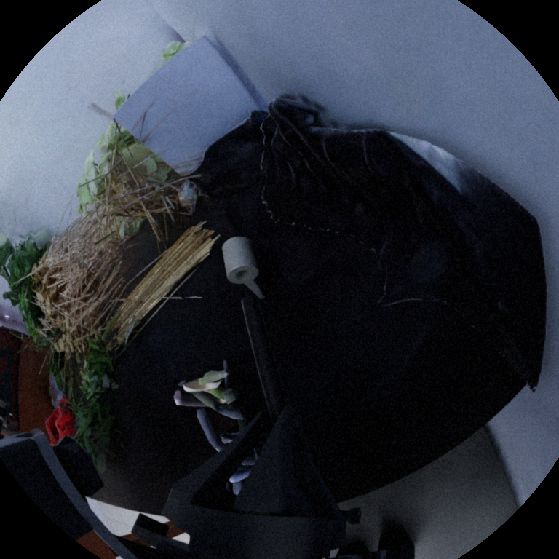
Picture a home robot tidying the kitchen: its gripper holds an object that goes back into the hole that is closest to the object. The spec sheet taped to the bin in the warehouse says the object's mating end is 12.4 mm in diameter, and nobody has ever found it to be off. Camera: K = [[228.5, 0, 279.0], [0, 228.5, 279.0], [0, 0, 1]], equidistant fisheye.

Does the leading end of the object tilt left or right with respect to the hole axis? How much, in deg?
right, 1 degree
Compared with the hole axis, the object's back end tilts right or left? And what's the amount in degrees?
left, 1 degree
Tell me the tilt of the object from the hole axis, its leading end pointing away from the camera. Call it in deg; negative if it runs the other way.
0
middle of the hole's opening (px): (243,275)
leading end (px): (249,299)
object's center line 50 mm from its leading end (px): (265,364)
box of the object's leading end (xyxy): [241, 295, 257, 303]
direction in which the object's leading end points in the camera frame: [-0.27, -0.82, 0.50]
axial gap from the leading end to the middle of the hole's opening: 23.6 mm
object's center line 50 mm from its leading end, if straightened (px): (266,364)
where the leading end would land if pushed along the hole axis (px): (243,273)
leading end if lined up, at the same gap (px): (249,300)
